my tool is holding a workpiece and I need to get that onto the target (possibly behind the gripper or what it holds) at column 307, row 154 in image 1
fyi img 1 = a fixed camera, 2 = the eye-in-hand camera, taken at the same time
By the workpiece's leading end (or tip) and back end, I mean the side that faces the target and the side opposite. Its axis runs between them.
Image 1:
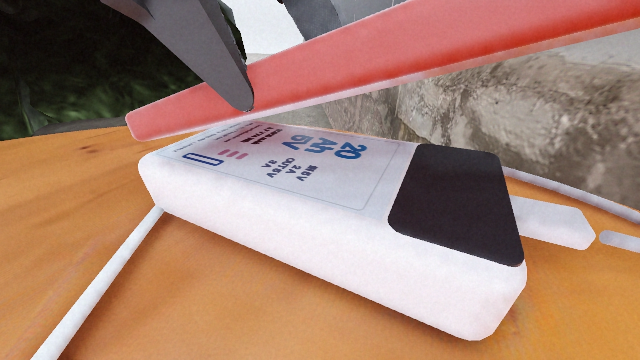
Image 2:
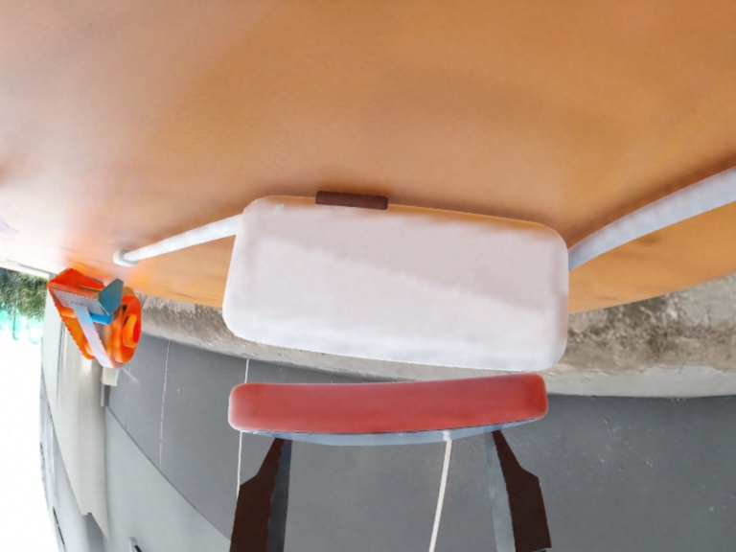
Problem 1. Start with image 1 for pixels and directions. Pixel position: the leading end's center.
[362, 91]

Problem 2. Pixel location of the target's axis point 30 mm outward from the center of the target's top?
[302, 79]

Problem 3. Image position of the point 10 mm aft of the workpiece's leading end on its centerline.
[357, 60]

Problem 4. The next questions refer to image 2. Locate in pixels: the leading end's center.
[387, 416]

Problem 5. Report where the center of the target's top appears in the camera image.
[387, 357]

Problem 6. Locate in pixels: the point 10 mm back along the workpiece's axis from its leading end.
[387, 439]

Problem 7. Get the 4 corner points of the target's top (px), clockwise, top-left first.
[220, 336], [562, 372], [441, 361], [329, 349]

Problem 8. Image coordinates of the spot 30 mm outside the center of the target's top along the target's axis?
[377, 434]

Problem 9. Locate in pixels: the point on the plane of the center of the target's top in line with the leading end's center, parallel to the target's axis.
[394, 357]

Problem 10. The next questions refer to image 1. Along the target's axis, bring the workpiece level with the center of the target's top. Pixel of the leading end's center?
[359, 160]

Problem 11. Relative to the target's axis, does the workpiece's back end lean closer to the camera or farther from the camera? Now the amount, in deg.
14° farther

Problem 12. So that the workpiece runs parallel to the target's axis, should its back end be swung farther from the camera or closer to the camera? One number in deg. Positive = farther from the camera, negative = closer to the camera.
-14

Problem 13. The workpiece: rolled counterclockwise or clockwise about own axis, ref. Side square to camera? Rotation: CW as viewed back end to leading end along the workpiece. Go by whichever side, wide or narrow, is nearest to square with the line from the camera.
Clockwise

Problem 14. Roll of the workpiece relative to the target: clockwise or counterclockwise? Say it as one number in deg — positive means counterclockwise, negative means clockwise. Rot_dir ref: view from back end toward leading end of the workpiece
1

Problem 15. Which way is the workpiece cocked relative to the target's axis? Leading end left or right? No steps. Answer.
Right

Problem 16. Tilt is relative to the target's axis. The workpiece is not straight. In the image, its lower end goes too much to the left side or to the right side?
right

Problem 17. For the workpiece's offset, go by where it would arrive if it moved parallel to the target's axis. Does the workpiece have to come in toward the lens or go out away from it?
out

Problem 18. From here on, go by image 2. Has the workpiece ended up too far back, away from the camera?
Yes

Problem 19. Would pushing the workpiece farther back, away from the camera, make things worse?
Yes

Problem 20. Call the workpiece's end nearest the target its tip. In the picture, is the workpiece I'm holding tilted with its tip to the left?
Yes

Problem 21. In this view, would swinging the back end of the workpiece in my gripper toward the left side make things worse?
No
